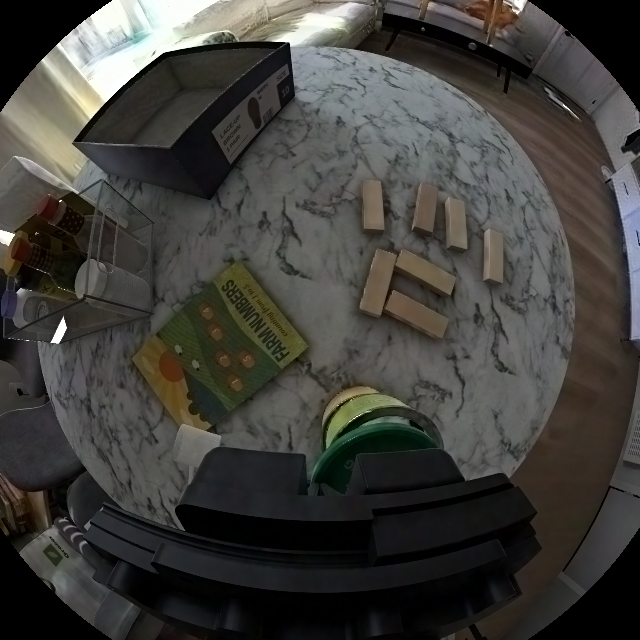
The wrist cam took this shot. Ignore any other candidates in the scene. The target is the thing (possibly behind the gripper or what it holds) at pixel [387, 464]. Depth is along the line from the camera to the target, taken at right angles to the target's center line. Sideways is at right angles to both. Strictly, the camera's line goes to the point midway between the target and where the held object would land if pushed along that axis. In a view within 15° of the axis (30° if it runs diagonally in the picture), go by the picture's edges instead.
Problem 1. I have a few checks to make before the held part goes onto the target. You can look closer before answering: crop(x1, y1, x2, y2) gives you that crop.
crop(220, 300, 490, 570)
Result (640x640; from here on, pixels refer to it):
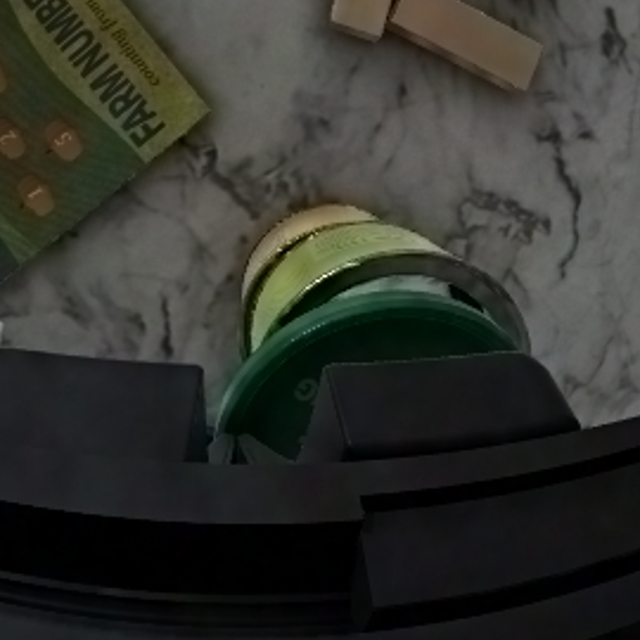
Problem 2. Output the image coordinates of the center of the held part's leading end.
(379, 438)
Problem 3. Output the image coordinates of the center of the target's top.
(397, 390)
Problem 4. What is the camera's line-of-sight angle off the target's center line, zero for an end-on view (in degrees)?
27 degrees
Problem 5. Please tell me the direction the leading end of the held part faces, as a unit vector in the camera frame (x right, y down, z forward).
[0.00, 0.09, 1.00]
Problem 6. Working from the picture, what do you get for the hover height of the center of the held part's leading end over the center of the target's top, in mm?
14.1 mm
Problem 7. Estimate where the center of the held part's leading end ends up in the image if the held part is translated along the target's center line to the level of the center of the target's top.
(370, 417)
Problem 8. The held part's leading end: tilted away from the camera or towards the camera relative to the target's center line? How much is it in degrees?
towards, 3 degrees
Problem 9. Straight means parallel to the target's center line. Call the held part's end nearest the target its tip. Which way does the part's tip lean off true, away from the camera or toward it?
Toward
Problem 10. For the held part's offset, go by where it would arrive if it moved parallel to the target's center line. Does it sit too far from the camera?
Yes.
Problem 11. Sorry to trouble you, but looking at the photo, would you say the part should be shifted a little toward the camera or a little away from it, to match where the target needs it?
toward
